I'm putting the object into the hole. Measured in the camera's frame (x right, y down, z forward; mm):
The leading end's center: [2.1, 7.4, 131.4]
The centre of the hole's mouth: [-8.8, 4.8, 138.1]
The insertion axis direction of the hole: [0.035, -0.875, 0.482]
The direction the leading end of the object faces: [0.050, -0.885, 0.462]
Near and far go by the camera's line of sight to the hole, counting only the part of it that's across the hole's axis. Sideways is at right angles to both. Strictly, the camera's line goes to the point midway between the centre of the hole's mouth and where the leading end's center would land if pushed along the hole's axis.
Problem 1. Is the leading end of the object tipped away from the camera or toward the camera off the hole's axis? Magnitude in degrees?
toward, 1°

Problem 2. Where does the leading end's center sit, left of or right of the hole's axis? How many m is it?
right, 0.011 m

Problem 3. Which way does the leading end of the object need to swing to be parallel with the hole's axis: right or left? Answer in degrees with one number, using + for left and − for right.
1

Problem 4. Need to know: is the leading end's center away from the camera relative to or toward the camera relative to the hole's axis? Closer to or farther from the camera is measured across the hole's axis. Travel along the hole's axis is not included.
toward
